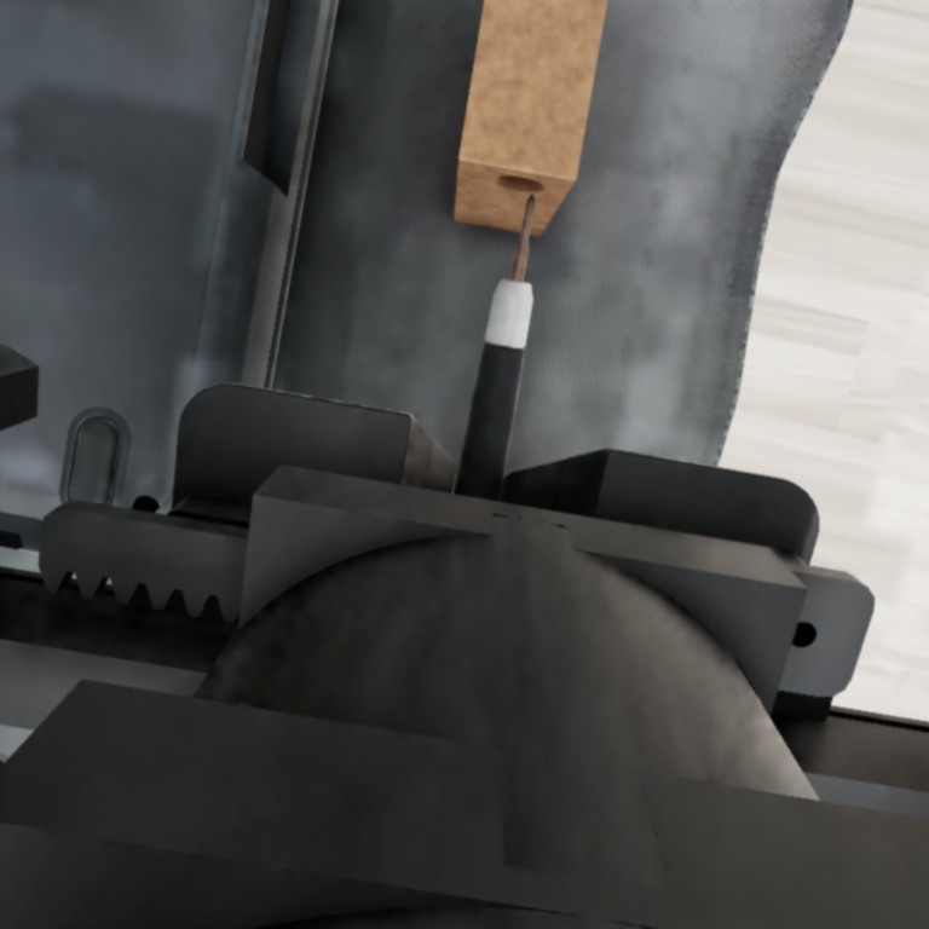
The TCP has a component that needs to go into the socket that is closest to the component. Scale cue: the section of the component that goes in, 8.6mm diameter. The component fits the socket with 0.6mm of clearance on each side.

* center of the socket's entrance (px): x=518, y=183
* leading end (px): x=532, y=190
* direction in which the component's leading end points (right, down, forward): [0.17, -0.95, -0.25]
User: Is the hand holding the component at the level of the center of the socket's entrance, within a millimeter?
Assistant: yes
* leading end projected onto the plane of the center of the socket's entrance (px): x=533, y=189
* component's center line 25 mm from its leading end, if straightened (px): x=510, y=322
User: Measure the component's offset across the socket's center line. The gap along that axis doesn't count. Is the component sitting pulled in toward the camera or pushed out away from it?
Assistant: Pushed out away from the camera, 2.5 mm.
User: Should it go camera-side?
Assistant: Yes.
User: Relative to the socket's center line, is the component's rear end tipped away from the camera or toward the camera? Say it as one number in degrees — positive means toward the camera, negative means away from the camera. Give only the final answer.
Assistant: -10
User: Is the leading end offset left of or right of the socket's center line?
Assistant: right
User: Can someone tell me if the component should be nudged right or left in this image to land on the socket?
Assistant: It should be nudged left.
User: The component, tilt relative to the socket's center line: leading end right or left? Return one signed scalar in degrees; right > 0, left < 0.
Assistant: 1
